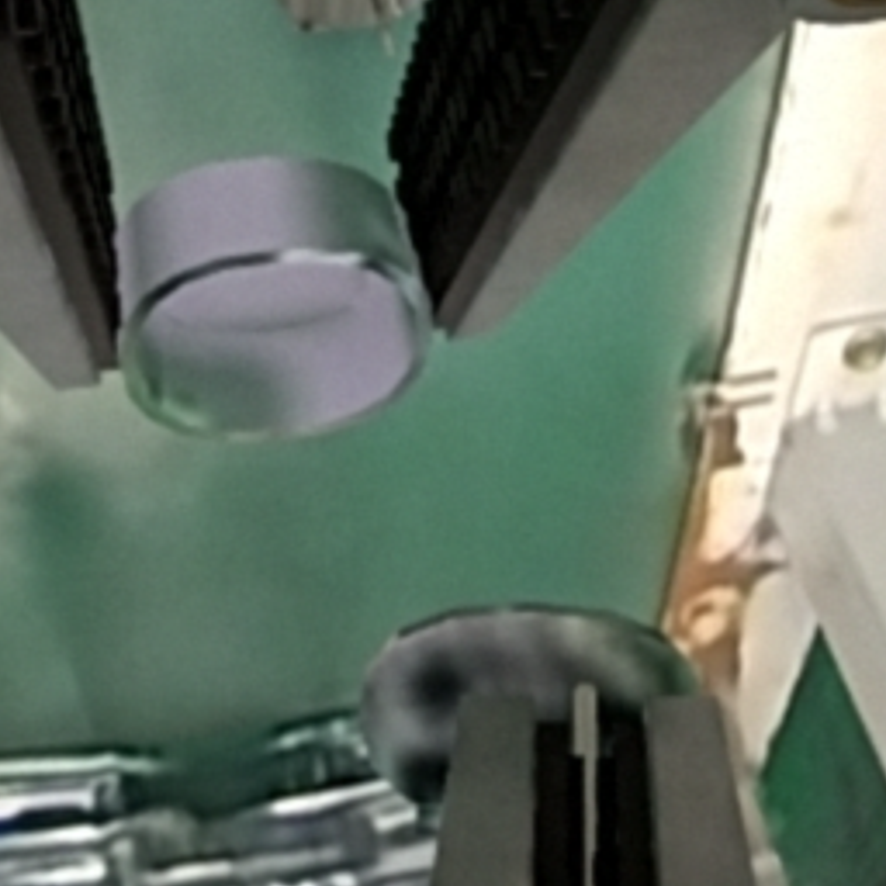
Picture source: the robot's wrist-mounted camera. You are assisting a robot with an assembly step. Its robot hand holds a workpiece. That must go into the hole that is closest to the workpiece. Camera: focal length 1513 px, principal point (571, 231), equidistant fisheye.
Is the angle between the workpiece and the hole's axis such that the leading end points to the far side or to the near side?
far side
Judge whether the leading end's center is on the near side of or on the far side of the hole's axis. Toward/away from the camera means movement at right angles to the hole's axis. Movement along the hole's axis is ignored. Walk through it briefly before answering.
Leading end at (531, 716), hole at (278, 349)
Gap along the axis ≈ 38.6 mm
Pushed straight in, it lands at (421, 332)
Its miss has a component of 15.0 px to the far side
Scale that way ≈ 8.19 px/mm
Offset = 15.0 / 8.19 = 1.8 mm
=> far side
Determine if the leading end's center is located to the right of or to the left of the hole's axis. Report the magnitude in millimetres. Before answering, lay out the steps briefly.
Leading end at (531, 716), hole at (278, 349)
Gap along the axis ≈ 38.6 mm
Pushed straight in, it lands at (421, 332)
Its miss has a component of 143.4 px right
Scale that way ≈ 11.71 px/mm
Offset = 143.4 / 11.71 = 12.2 mm
=> right, 12.2 mm
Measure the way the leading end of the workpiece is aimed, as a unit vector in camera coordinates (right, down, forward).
[0.00, -0.38, 0.93]
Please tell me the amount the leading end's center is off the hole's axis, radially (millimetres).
12.4 mm
